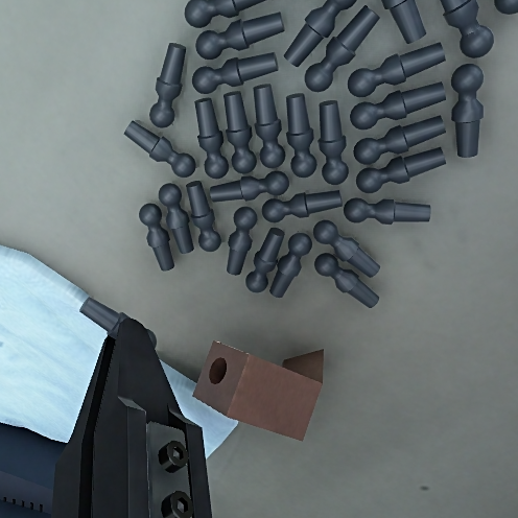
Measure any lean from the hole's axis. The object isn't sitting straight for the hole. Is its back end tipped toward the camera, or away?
Away
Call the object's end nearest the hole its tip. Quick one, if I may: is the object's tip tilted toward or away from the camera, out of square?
Toward
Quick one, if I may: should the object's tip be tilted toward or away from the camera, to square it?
Away
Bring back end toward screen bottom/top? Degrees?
Toward screen bottom, 11.0°
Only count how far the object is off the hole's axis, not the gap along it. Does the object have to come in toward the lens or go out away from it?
out
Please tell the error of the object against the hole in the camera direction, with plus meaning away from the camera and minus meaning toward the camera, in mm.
-2.4 mm
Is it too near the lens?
Yes
